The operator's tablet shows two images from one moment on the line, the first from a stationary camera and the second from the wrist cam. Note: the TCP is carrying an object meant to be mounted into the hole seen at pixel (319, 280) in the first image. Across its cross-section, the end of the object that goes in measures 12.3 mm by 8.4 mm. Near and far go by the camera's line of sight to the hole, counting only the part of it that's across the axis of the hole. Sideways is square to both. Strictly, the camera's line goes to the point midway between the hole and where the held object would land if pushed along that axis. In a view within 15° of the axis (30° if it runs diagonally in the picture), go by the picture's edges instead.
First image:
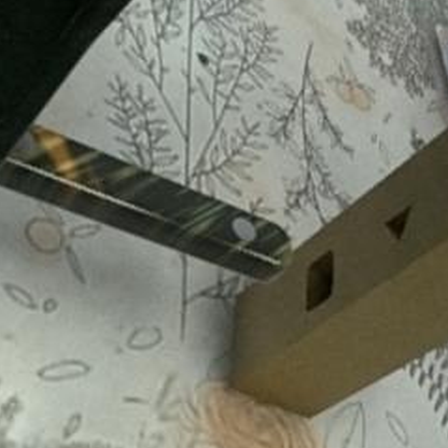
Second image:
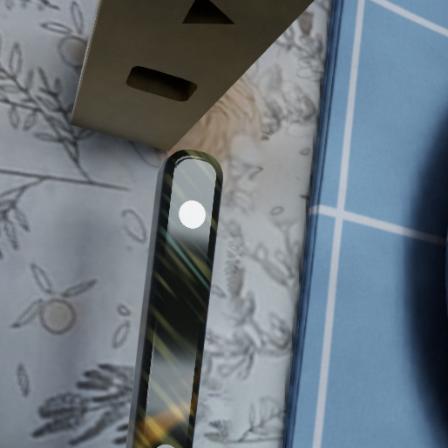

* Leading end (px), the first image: (285, 259)
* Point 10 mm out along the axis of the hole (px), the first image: (287, 263)
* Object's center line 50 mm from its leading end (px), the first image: (62, 172)
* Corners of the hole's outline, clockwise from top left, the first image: (307, 266), (334, 246), (333, 295), (305, 314)
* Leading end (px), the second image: (192, 153)
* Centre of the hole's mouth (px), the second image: (161, 84)
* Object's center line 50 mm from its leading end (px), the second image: (164, 403)
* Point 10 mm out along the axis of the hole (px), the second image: (153, 126)
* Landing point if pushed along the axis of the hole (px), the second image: (205, 77)
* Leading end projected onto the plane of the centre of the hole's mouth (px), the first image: (342, 289)
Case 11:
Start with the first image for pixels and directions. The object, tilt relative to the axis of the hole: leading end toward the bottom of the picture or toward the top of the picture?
Up
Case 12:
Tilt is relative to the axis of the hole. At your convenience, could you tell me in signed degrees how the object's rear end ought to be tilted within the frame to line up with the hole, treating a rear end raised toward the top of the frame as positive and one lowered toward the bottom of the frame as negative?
+6°
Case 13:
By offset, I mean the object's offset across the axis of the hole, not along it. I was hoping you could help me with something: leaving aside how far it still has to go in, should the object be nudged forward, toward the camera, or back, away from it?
back
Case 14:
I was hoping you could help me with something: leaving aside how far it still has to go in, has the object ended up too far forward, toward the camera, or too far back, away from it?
forward
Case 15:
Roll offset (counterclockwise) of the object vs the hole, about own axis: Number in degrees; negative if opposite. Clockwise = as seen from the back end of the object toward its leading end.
-1
